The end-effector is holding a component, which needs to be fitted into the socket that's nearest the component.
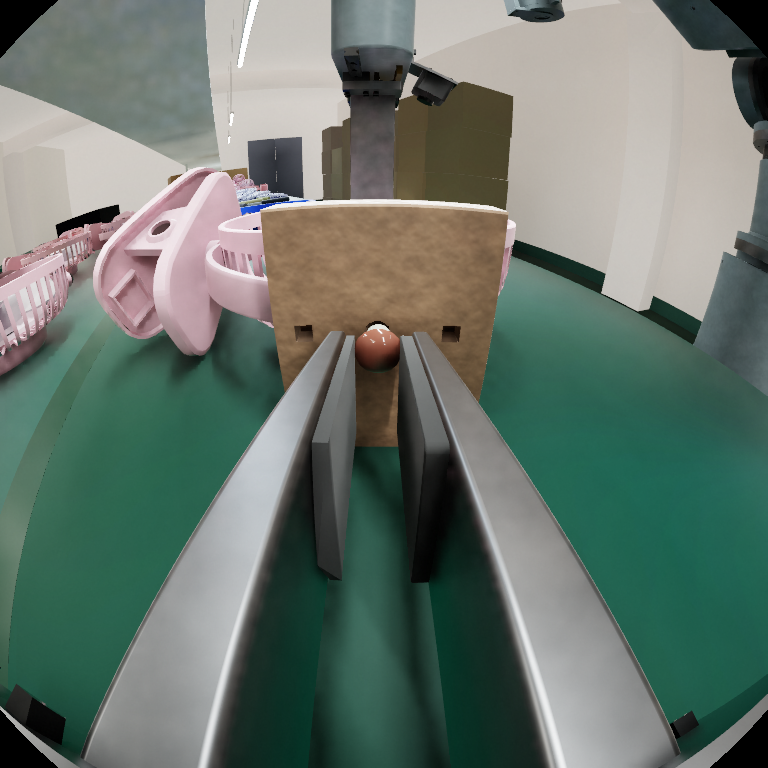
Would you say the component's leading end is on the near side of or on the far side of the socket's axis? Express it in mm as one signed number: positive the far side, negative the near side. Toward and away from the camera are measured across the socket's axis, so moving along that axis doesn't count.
-2
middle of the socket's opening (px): (377, 333)
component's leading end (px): (378, 335)
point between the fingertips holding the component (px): (378, 385)
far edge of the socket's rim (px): (377, 345)
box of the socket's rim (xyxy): [364, 321, 390, 344]
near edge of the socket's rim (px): (377, 321)
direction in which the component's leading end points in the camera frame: [-0.01, -0.57, 0.82]
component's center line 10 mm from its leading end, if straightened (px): (378, 352)
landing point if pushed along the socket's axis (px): (378, 328)
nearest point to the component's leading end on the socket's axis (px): (377, 339)
